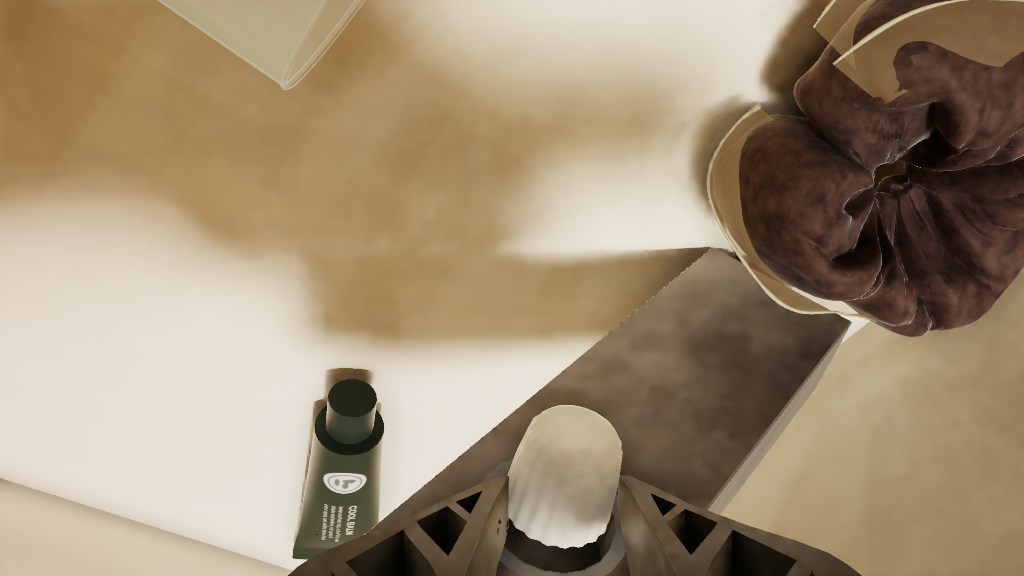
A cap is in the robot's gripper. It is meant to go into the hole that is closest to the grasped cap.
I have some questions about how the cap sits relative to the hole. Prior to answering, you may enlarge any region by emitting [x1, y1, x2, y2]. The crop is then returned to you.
[440, 346, 670, 576]
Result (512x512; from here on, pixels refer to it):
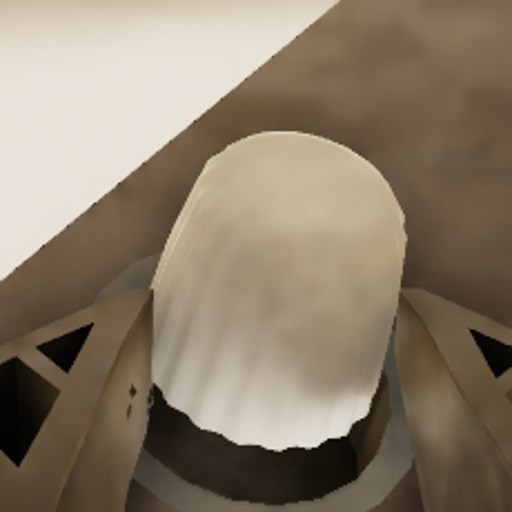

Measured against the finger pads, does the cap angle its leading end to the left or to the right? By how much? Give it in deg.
Left, 13°

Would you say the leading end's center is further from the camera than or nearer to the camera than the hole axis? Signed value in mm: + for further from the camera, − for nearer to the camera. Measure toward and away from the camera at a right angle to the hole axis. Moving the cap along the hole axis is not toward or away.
-0.5

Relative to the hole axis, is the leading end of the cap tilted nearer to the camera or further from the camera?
Nearer

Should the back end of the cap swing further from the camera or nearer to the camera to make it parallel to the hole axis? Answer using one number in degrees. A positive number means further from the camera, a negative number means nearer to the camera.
-6

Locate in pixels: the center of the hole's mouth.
(250, 378)

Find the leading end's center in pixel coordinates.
(257, 353)

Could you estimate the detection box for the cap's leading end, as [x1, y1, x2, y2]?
[136, 266, 376, 451]

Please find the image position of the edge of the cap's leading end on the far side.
(284, 275)

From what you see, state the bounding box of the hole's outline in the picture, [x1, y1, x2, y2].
[109, 266, 389, 503]

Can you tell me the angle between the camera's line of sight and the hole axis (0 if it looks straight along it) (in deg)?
40°

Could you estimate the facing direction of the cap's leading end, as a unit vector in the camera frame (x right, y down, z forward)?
[-0.19, 0.84, 0.51]

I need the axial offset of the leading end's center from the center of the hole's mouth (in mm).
3.1 mm

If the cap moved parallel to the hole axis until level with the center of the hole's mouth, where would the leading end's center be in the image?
(247, 383)

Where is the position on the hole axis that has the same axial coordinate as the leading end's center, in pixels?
(260, 348)

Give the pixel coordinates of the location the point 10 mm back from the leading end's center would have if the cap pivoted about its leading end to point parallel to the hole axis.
(292, 248)
